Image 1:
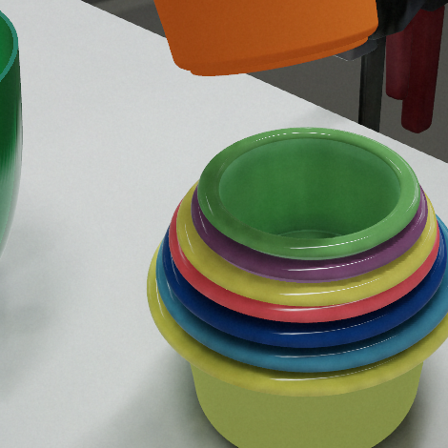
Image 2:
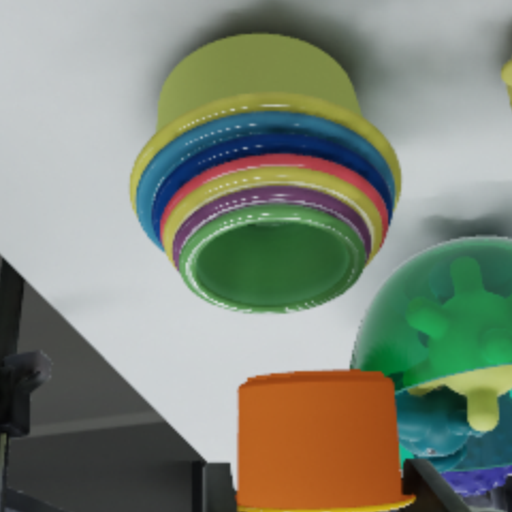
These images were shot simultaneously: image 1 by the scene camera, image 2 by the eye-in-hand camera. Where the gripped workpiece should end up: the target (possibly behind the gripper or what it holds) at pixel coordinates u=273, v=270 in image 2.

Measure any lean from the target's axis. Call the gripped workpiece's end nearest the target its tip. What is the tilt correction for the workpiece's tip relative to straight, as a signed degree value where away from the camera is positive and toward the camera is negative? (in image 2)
+19°
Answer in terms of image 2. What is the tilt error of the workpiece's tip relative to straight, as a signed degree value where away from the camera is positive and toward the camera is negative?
-19°
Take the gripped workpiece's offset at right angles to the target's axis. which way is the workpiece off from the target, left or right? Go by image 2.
right
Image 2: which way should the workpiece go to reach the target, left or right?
left
